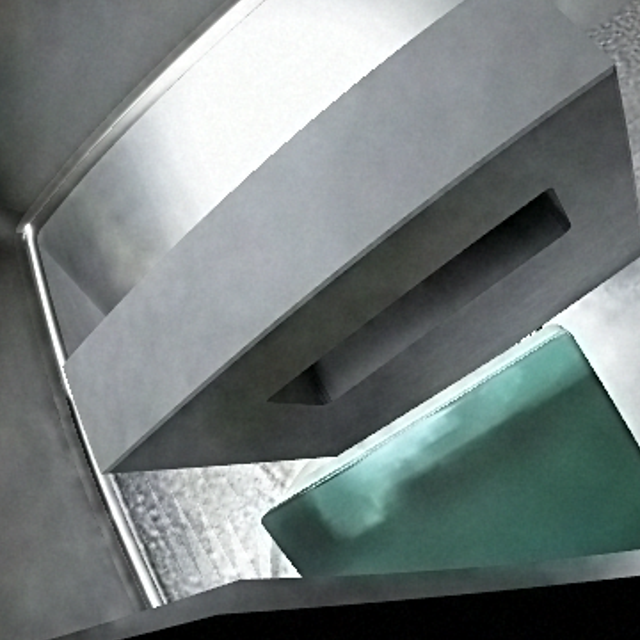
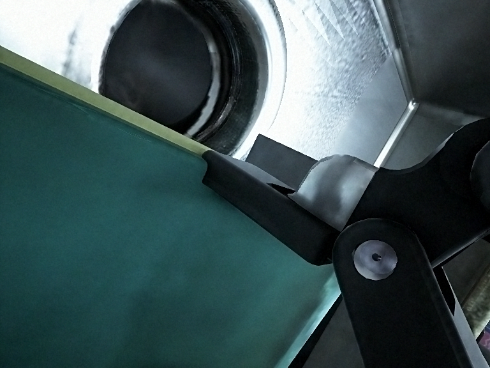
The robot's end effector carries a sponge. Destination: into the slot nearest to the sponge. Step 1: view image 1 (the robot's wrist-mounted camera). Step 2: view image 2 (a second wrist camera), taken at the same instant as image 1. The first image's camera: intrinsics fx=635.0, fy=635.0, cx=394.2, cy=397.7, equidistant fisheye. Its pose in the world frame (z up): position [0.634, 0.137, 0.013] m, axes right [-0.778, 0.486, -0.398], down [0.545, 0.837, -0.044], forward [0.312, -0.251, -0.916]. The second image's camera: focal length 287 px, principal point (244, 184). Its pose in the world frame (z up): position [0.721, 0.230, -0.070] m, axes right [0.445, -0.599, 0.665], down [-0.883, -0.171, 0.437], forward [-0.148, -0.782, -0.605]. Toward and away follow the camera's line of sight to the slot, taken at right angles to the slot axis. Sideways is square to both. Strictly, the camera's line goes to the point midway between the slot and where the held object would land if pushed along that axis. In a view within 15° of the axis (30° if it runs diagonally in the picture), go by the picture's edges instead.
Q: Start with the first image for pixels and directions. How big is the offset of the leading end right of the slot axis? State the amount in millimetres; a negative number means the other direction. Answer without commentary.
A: -14
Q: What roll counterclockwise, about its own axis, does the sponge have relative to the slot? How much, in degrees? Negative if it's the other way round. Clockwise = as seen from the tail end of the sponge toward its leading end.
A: -4
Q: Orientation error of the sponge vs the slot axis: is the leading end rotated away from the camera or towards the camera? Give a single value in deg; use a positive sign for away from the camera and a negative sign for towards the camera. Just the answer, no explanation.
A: -20
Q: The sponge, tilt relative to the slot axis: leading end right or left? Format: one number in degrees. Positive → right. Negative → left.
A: -3
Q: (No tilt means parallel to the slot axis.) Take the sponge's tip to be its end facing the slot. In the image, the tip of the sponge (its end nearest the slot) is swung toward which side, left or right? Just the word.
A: left
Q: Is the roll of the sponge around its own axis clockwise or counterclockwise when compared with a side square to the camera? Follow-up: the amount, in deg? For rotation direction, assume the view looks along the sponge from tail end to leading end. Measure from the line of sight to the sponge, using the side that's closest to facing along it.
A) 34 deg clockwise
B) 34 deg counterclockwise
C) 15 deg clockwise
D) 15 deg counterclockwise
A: D
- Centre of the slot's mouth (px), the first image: (423, 310)
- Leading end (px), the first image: (409, 415)
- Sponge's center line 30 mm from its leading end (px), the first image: (488, 532)
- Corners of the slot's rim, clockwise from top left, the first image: (263, 402), (552, 185), (573, 228), (327, 405)
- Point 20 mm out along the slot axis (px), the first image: (472, 390)
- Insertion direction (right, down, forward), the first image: [-0.49, -0.84, 0.25]
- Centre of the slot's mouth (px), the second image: (304, 304)
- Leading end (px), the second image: (308, 292)
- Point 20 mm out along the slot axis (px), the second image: (284, 311)
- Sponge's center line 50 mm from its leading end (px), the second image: (210, 271)
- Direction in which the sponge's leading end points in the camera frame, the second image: [0.77, 0.34, 0.54]
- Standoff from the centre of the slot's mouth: 18 mm
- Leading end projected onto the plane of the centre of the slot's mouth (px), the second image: (324, 287)
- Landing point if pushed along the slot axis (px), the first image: (367, 343)
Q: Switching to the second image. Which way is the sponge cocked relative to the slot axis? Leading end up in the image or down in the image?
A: Down
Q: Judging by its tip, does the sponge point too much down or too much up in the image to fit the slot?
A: down
